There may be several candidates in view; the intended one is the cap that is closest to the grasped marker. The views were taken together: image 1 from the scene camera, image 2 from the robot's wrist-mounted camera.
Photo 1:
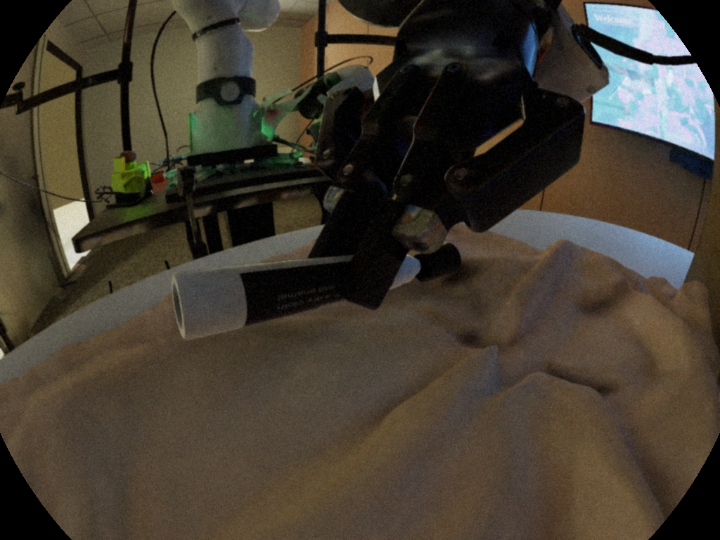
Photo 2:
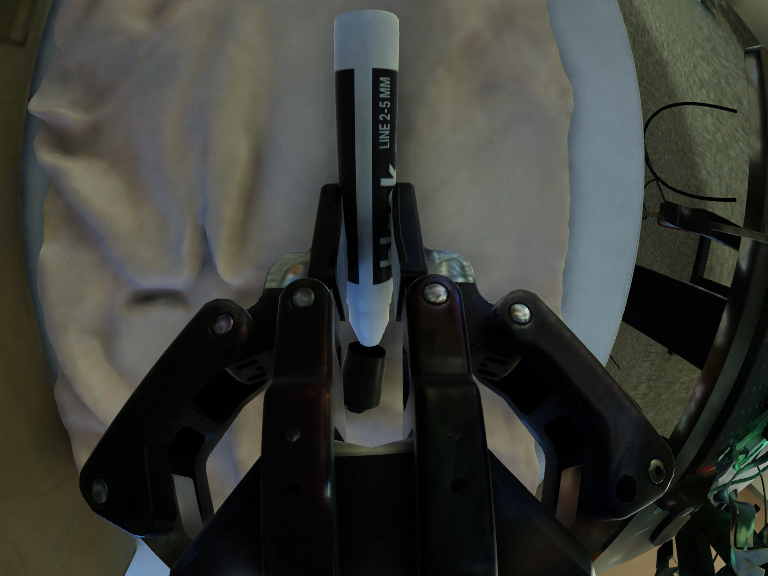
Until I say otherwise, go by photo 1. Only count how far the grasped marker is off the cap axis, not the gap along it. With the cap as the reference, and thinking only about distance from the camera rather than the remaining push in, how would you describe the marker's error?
Closer to the camera than the target
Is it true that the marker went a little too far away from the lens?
No
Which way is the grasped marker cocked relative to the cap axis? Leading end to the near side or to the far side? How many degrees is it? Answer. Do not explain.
Far side, 17.5°
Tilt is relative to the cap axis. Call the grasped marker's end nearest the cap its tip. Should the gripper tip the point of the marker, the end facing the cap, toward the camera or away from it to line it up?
Toward the camera
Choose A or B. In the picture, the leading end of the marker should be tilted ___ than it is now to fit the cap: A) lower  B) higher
B
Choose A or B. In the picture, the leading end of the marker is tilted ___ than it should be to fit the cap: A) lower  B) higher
A
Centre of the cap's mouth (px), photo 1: (421, 268)
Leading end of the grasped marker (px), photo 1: (414, 266)
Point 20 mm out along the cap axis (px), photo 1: (392, 278)
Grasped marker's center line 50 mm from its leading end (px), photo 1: (342, 278)
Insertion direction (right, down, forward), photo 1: [0.83, -0.25, 0.49]
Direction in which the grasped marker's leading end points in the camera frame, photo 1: [0.68, -0.10, 0.72]
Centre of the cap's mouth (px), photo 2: (367, 349)
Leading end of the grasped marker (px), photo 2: (369, 339)
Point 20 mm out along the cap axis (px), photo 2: (376, 302)
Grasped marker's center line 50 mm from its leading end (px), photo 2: (367, 211)
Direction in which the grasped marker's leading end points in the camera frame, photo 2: [-0.01, 0.87, 0.50]
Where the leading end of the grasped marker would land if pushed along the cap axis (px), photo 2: (367, 352)
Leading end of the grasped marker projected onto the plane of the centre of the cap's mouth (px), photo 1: (421, 263)
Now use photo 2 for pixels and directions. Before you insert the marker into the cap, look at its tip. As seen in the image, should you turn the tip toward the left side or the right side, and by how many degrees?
The left side, 9.5 degrees
